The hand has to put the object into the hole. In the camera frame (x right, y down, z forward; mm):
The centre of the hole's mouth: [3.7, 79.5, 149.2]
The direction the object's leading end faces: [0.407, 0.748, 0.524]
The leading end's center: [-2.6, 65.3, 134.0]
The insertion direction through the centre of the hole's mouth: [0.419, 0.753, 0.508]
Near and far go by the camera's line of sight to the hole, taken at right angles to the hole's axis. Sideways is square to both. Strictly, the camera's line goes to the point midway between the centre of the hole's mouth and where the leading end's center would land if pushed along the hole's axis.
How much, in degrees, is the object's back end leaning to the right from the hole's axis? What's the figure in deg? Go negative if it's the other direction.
0
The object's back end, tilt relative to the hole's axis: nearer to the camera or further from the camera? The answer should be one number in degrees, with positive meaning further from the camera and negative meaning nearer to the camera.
-1
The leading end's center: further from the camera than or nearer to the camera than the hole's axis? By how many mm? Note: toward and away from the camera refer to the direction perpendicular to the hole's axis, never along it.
Nearer, 5.4 mm
